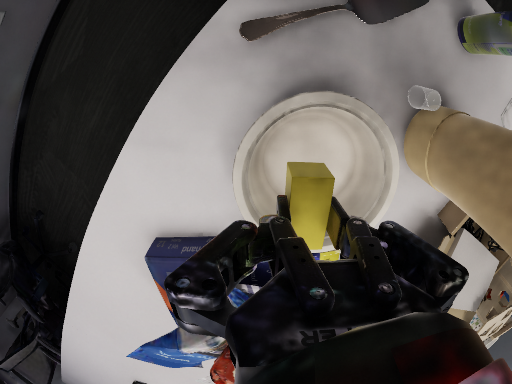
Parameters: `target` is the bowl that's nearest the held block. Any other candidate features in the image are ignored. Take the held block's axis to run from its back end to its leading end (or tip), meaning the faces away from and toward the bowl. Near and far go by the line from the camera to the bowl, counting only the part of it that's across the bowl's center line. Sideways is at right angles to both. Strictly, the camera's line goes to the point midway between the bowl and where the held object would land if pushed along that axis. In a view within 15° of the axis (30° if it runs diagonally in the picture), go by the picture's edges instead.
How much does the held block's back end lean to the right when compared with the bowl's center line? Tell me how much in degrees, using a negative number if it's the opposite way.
+1

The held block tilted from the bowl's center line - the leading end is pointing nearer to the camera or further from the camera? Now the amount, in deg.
Nearer, 1 deg

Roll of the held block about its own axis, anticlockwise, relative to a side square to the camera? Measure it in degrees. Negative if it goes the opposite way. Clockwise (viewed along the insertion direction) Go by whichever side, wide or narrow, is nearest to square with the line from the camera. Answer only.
-22

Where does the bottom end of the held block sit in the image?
(302, 197)

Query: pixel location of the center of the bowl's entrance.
(321, 183)

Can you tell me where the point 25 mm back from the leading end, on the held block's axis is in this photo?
(308, 214)

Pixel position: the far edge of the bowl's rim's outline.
(342, 239)

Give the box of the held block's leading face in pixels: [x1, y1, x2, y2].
[282, 161, 324, 227]

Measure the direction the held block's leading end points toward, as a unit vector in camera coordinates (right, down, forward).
[0.02, -0.44, 0.90]

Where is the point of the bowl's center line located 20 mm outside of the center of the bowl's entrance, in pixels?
(326, 193)

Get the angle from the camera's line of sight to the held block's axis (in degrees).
29 deg

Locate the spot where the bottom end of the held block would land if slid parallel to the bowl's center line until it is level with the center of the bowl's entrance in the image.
(298, 184)
